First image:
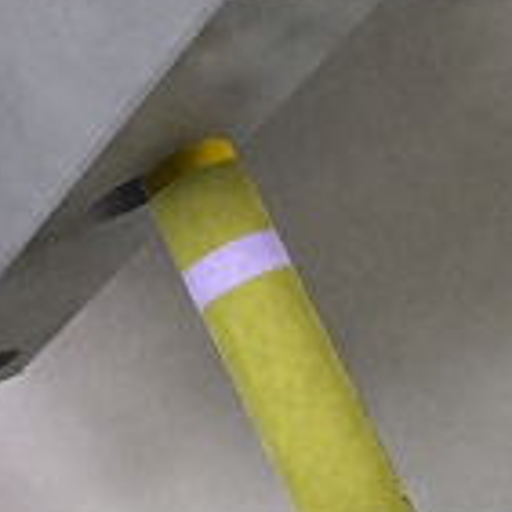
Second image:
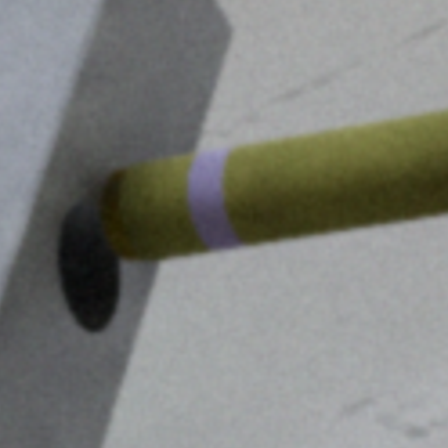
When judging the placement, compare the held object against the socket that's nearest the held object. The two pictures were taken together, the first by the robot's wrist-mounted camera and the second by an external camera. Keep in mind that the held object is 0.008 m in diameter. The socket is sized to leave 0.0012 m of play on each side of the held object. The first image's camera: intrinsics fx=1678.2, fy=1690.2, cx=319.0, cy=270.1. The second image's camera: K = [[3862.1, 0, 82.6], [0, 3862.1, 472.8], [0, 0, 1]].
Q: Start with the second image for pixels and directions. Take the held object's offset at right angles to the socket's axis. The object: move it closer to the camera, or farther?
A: Closer
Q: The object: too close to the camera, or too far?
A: Too far
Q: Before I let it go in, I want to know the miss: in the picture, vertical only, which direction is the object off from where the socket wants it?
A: Up
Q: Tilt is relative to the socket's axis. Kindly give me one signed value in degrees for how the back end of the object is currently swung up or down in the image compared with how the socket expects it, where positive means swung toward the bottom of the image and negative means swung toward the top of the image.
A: -2°
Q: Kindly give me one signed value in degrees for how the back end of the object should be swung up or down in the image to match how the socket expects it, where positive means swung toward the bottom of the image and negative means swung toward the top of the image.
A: +2°
